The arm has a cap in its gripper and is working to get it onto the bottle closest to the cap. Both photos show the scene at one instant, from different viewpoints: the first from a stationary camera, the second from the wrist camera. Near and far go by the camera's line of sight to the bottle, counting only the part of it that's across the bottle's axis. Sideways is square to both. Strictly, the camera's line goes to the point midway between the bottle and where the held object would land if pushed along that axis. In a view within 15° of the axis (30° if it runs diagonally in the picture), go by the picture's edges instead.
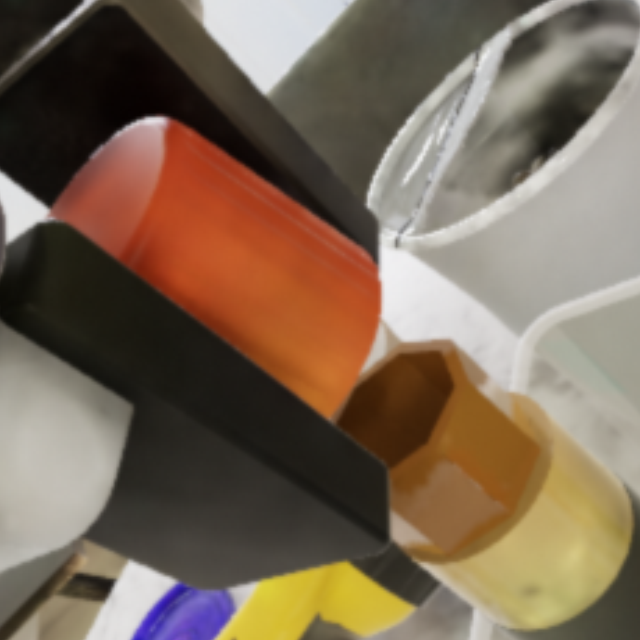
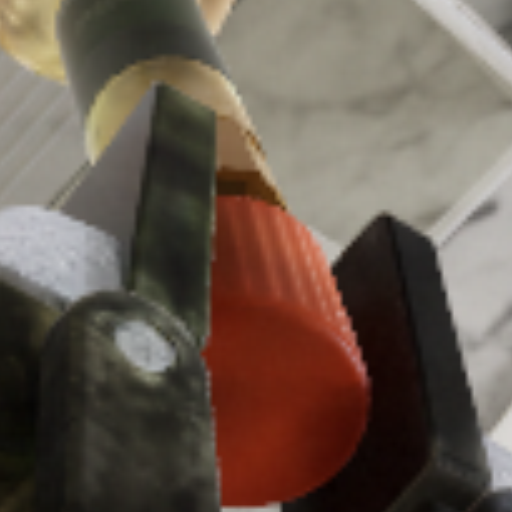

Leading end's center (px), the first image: (282, 354)
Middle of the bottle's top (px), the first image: (388, 413)
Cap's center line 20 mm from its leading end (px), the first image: (104, 229)
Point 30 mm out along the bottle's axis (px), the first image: (155, 212)
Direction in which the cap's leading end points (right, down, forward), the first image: [0.70, 0.48, 0.53]
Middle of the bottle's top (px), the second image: (209, 234)
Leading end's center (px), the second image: (223, 291)
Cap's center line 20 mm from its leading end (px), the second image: (237, 419)
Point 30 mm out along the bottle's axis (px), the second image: (275, 415)
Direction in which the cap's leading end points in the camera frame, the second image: [-0.12, -0.42, 0.90]
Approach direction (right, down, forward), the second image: [-0.27, -0.46, 0.85]
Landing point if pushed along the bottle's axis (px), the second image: (197, 220)
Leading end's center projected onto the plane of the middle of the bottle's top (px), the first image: (377, 434)

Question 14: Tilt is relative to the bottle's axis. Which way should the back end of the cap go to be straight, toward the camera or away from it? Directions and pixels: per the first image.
Away from the camera, by 8.3°.

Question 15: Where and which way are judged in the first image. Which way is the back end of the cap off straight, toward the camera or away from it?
Toward the camera, by 8.3°.

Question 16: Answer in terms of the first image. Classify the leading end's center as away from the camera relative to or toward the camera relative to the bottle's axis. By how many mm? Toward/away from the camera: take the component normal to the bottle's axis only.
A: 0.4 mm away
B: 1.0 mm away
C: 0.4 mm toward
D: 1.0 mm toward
D

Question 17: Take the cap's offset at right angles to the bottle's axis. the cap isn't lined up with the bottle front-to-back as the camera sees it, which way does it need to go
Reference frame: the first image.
back, away from the camera

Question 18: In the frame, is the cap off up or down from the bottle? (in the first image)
down

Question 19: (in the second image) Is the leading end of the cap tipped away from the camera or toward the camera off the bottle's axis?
Away

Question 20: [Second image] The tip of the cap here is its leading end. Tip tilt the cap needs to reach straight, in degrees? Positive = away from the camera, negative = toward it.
-5.5°

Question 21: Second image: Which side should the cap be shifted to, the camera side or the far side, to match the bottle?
The far side, 2.3 mm.

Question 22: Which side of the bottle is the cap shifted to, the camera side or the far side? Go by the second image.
The camera side, 2.3 mm.
